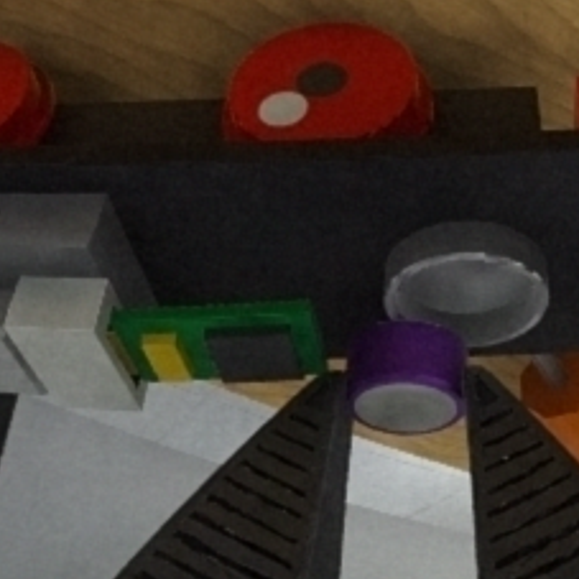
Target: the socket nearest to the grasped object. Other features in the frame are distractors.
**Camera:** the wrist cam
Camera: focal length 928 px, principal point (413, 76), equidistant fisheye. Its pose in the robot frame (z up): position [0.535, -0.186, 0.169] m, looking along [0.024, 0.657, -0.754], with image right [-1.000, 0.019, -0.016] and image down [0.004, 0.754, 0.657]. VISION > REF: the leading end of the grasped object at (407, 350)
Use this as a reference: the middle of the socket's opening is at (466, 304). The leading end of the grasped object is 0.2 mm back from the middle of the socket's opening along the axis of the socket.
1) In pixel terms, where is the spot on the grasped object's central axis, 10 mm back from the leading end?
(405, 409)

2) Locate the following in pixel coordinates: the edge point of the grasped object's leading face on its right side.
(468, 351)

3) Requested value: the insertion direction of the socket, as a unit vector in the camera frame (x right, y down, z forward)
[0.02, -0.66, 0.75]

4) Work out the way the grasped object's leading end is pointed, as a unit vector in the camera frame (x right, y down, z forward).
[0.02, -0.65, 0.76]

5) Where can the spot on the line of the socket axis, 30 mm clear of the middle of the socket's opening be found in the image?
(470, 503)

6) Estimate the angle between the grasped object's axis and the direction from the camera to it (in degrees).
58

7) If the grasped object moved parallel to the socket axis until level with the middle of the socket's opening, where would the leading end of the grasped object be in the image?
(407, 349)

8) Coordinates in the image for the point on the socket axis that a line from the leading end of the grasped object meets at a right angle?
(466, 305)

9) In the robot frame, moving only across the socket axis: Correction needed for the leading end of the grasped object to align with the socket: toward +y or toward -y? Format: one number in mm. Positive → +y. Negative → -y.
-12.0

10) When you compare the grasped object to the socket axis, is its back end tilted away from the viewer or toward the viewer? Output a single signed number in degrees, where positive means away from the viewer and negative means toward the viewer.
0

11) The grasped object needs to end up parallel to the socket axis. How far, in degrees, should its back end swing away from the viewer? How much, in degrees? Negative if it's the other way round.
0

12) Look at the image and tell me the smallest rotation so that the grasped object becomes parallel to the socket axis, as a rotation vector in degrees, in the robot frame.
[0, 0, 0]

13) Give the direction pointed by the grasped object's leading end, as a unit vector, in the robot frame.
[-0.01, 0.01, -1.00]

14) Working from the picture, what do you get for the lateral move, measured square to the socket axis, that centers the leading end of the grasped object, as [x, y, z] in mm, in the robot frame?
[-8.4, -12.0, 0.0]

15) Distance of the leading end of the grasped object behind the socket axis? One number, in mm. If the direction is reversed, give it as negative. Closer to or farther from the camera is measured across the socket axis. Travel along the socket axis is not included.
12.0

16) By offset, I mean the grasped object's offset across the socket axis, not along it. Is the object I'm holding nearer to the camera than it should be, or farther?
It's farther than it should be.

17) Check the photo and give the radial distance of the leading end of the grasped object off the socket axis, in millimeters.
14.6
